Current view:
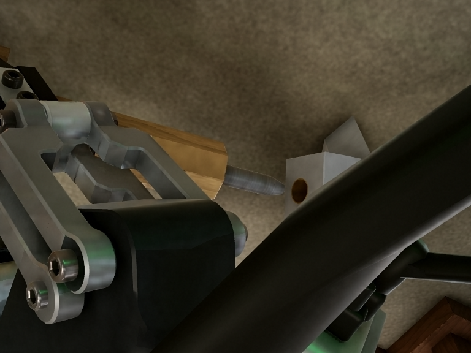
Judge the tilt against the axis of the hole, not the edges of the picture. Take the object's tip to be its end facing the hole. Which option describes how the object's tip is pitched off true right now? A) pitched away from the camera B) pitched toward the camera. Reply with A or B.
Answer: B
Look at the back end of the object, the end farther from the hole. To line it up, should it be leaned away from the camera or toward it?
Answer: Toward it
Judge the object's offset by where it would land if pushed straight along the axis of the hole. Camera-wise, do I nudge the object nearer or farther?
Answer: farther
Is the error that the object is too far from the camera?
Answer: No
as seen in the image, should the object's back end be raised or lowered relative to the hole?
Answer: it should be lowered.
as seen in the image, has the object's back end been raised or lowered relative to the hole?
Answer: it's been raised.
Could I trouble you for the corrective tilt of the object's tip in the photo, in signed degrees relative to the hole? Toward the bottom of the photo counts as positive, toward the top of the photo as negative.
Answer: -6°
